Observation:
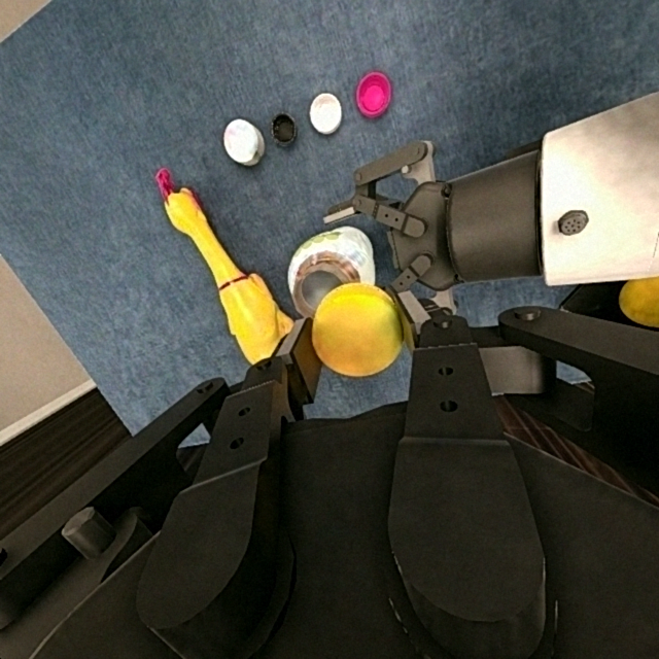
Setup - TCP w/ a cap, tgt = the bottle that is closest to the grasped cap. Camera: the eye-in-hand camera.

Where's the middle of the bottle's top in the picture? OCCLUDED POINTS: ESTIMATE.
(320, 296)
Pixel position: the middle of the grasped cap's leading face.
(356, 323)
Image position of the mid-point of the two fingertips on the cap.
(356, 330)
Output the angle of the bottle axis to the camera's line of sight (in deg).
19
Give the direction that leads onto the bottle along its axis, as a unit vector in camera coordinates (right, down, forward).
[0.15, -0.39, 0.91]
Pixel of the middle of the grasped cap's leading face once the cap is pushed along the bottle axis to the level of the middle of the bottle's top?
(359, 306)
